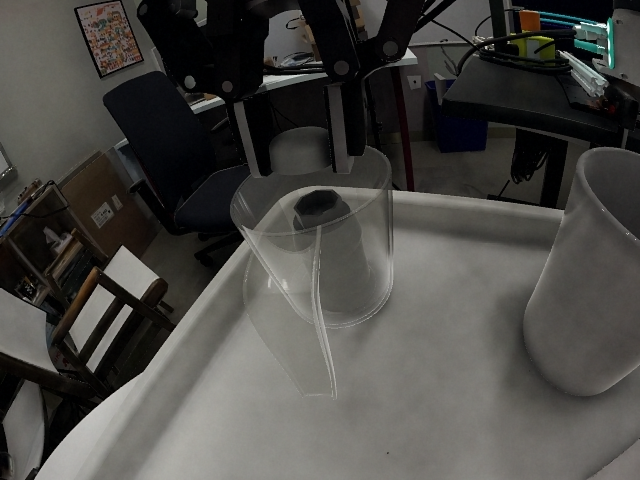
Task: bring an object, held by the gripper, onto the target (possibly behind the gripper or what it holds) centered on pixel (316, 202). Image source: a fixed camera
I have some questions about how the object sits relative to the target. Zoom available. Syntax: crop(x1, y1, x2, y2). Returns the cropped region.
crop(240, 120, 380, 260)
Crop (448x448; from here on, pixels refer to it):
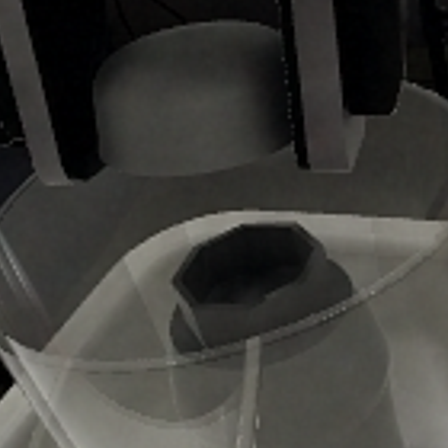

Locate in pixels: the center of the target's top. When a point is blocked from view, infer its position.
[245, 263]

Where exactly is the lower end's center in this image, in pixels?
[204, 127]

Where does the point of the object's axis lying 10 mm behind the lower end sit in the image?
[192, 62]

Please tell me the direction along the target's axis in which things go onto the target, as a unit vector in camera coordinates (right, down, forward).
[0.25, 0.73, 0.64]

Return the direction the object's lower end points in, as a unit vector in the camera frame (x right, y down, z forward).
[0.14, 0.77, 0.62]

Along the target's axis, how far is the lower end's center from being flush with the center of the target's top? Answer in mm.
25.4 mm

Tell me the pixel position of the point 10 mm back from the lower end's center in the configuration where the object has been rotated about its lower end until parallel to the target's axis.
[184, 65]

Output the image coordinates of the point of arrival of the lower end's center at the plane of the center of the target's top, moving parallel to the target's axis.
[249, 269]

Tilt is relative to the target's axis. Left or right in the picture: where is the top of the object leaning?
Right

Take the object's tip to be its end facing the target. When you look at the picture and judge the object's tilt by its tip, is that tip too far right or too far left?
The tip is too far left.
